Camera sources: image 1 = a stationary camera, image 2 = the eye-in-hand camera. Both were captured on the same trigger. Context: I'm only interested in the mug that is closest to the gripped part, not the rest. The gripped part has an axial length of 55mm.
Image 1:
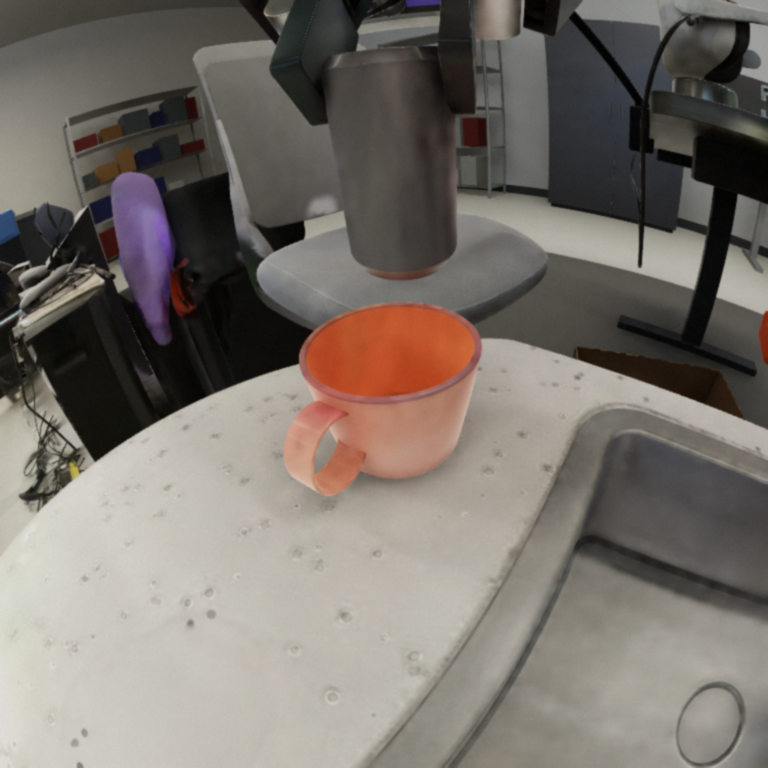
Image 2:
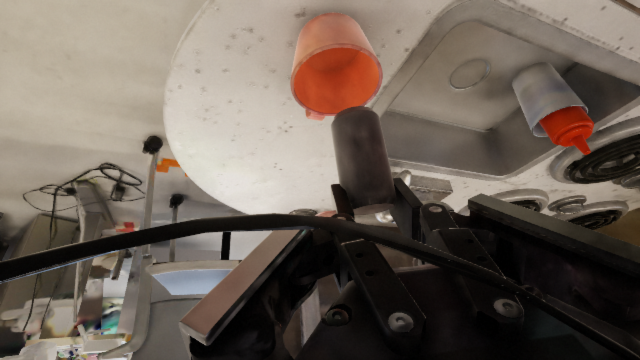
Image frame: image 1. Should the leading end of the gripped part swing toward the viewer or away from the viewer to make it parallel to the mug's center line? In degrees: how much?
toward, 12°

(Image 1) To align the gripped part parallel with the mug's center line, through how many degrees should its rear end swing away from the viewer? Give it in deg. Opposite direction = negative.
12

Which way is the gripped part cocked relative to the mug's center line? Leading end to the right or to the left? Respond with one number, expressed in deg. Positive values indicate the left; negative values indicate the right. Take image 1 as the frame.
0

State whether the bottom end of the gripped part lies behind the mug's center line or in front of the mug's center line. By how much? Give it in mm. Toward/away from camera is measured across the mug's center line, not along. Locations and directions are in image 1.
in front, 1.4 mm
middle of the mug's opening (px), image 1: [389, 341]
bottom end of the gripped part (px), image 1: [404, 256]
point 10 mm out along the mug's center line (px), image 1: [385, 312]
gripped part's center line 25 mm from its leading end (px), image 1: [396, 169]
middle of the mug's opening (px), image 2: [336, 85]
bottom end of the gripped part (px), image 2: [353, 117]
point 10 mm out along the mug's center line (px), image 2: [338, 96]
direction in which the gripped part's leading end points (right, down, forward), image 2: [-0.13, -0.94, 0.32]
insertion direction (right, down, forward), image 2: [-0.08, -0.86, 0.50]
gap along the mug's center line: 27.3 mm
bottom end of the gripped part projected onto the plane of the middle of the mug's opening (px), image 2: [347, 83]
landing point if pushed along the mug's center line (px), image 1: [411, 341]
